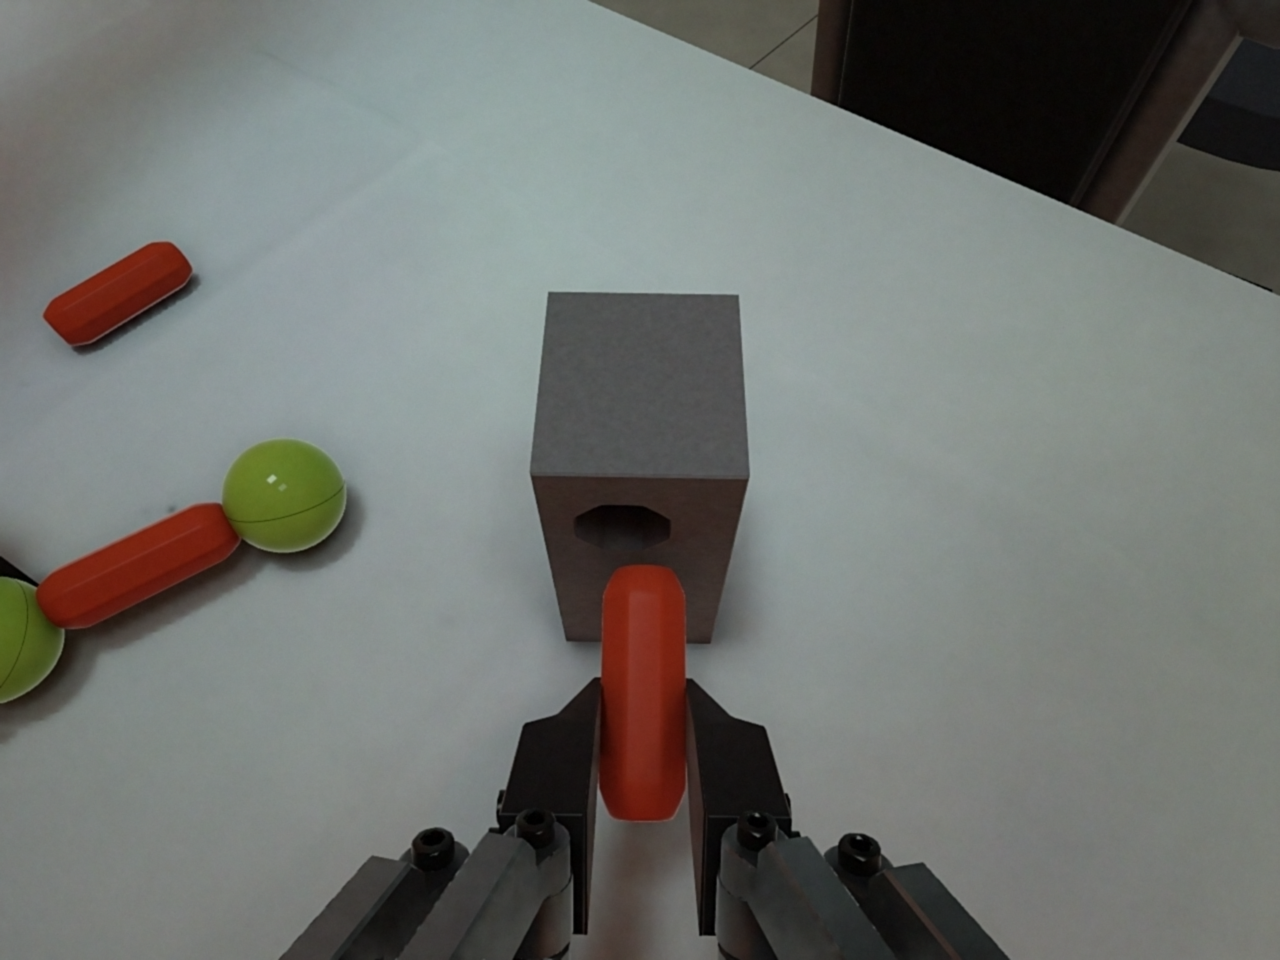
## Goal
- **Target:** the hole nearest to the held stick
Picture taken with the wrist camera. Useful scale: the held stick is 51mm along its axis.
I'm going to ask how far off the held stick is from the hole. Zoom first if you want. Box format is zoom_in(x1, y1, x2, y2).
zoom_in(370, 390, 910, 930)
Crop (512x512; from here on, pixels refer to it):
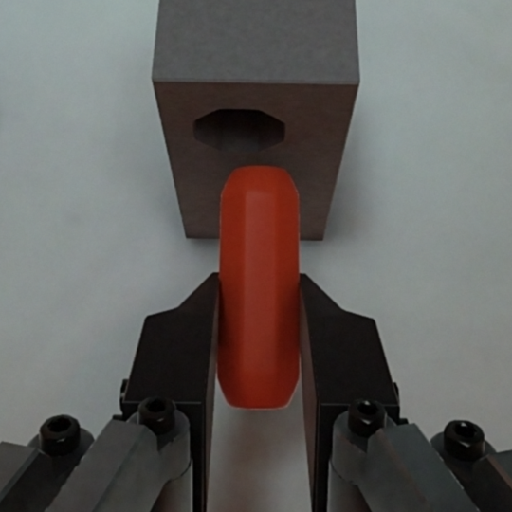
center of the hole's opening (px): (239, 131)
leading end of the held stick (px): (260, 170)
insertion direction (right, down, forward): [0.02, -0.86, 0.51]
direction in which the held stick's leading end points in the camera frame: [0.01, -0.95, 0.32]
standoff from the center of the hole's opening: 7.1 mm
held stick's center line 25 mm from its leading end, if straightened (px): (258, 276)
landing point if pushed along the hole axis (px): (260, 143)
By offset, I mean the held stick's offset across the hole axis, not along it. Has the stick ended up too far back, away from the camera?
Yes
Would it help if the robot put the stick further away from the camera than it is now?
No
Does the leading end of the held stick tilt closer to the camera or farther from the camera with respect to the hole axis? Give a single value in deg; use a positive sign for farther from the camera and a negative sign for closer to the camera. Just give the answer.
-12
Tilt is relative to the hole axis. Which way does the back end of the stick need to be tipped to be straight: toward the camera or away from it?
The back end needs to be tipped toward the camera.
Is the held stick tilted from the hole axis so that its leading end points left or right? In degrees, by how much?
1 degree left
